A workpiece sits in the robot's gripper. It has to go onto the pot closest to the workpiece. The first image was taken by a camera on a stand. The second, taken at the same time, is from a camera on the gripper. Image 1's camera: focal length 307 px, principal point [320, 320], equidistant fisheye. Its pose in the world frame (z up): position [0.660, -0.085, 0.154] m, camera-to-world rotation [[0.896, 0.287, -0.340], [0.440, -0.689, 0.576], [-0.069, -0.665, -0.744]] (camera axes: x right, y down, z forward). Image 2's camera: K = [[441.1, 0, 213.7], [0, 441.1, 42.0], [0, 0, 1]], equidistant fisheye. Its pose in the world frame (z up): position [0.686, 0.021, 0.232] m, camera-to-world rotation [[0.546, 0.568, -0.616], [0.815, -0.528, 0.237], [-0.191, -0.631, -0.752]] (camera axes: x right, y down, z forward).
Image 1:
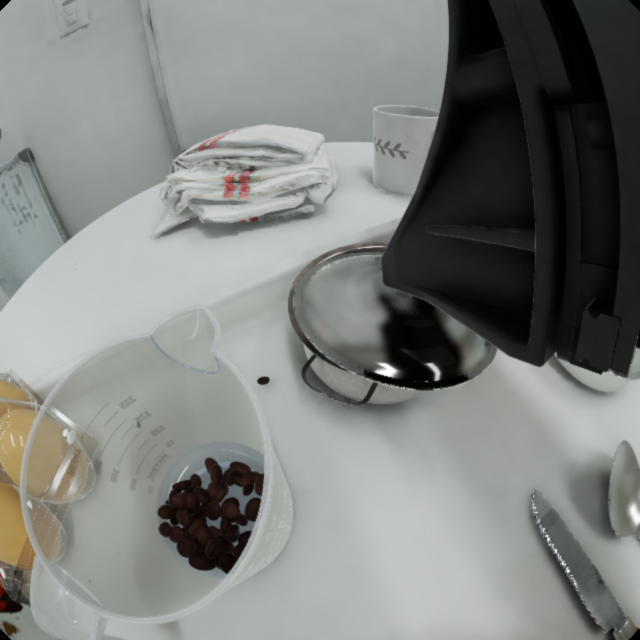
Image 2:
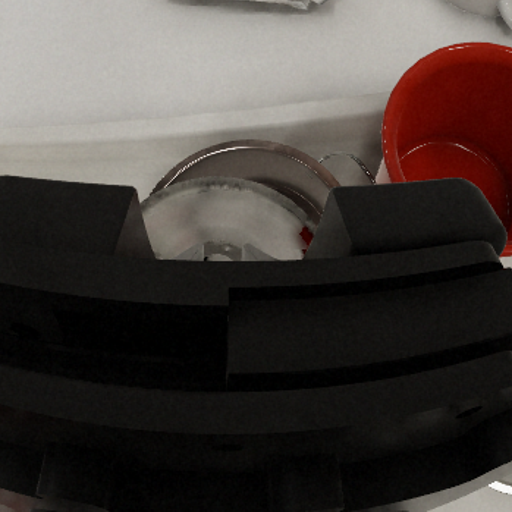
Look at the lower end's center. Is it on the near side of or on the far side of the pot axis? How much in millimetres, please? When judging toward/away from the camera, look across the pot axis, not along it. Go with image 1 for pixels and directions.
20.3 mm to the near side

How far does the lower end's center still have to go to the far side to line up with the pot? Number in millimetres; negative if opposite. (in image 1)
20.3

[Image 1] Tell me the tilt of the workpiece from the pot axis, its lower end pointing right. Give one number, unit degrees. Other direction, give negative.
-5.2

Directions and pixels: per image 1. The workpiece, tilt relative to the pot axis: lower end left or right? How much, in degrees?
5.2° left

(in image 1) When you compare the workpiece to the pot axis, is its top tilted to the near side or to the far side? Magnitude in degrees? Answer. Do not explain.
9.5° to the far side

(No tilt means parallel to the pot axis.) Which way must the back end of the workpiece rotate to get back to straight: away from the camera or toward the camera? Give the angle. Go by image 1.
Toward the camera, 9.5°

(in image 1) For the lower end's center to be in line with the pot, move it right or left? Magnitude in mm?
8.7 mm left

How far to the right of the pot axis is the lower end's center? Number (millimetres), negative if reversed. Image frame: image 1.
8.7
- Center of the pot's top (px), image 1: [383, 295]
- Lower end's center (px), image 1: [400, 304]
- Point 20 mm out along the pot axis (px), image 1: [386, 265]
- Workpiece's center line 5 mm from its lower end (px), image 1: [403, 295]
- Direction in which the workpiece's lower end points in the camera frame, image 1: [-0.06, 0.76, 0.65]
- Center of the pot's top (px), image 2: [242, 240]
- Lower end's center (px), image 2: [216, 281]
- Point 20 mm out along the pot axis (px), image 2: [235, 228]
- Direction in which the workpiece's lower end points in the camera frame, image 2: [0.01, 0.68, 0.73]
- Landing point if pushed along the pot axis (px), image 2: [223, 287]
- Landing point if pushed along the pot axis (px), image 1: [396, 327]
